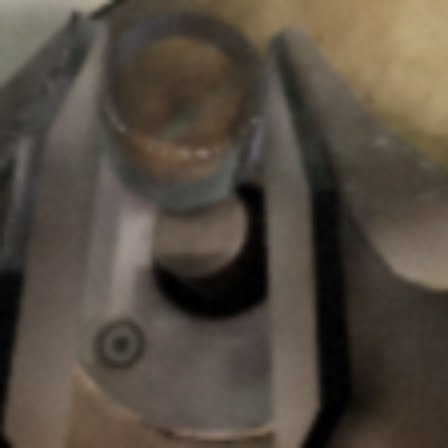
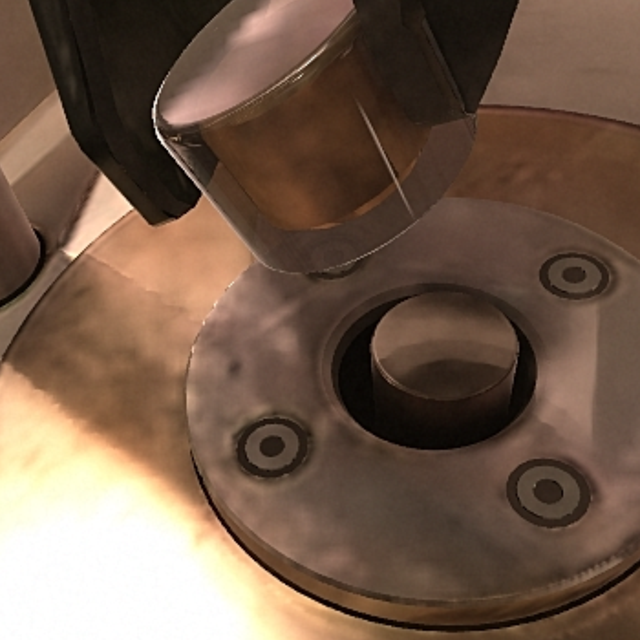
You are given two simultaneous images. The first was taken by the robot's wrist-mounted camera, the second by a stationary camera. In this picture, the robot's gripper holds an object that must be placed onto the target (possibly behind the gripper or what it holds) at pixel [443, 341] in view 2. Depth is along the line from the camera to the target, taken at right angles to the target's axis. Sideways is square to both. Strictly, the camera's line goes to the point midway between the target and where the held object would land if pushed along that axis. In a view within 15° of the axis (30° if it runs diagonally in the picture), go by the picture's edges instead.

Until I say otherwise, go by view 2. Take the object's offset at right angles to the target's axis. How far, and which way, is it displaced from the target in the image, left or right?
9.2 mm left

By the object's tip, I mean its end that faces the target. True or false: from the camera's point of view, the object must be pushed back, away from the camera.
True

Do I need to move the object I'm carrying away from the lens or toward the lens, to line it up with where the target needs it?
I need to move it away from the lens.

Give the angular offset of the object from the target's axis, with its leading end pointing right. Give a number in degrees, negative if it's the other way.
25

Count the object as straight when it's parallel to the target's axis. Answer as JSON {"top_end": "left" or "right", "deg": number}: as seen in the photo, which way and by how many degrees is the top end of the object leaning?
{"top_end": "left", "deg": 25}
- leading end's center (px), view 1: (178, 135)
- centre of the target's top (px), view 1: (197, 228)
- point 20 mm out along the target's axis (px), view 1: (147, 188)
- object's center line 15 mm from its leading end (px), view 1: (180, 87)
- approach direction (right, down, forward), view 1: [0.40, 0.53, 0.75]
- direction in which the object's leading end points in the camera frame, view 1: [-0.02, 0.59, 0.81]
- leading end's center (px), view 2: (357, 179)
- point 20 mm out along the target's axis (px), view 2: (450, 216)
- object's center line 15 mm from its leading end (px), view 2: (273, 48)
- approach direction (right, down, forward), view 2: [0.15, 0.58, 0.80]
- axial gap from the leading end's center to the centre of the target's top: 2.80 cm
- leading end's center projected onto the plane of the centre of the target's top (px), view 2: (369, 363)
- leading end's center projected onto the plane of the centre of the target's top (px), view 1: (244, 198)

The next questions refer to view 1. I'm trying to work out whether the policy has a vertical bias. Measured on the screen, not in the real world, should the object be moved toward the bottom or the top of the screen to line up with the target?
Bottom

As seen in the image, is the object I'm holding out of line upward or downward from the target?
upward
